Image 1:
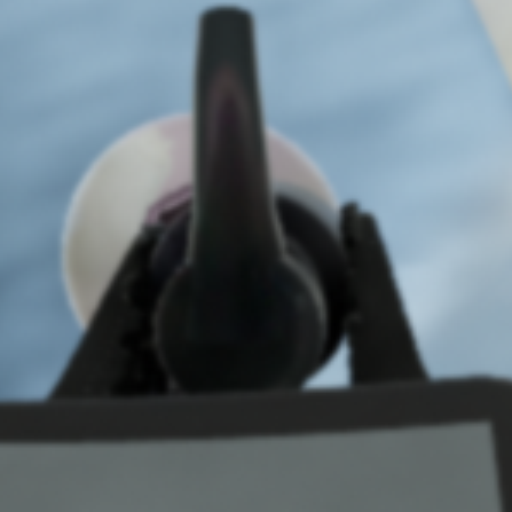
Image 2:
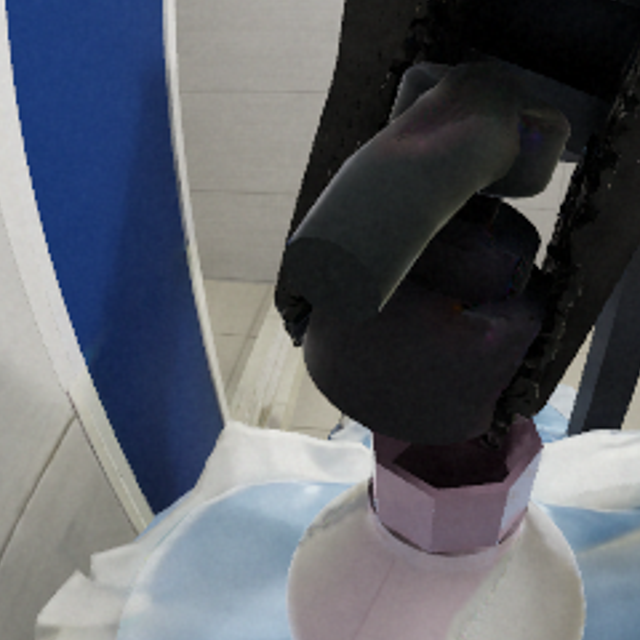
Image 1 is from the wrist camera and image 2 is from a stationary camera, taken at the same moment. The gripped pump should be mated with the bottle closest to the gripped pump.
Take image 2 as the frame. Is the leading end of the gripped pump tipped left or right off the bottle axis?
Left

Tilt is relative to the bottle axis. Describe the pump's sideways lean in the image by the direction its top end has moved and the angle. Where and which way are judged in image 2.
Right, 14°

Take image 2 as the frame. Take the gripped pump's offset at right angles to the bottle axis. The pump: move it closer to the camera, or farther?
Closer

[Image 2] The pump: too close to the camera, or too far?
Too far

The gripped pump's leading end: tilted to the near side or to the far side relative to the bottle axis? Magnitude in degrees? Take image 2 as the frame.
2° to the near side

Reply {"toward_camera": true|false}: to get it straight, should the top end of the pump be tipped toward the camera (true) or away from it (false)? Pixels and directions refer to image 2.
{"toward_camera": true}
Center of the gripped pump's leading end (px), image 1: (265, 276)
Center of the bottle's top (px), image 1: (209, 254)
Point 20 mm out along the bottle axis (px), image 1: (212, 258)
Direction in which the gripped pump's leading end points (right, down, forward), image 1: [0.20, -0.04, 0.98]
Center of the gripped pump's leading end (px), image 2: (408, 363)
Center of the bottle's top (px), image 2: (455, 429)
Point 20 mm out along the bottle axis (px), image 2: (467, 316)
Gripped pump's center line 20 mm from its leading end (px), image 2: (450, 244)
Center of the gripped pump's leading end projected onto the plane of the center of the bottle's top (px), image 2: (406, 397)
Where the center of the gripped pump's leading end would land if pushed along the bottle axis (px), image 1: (262, 275)
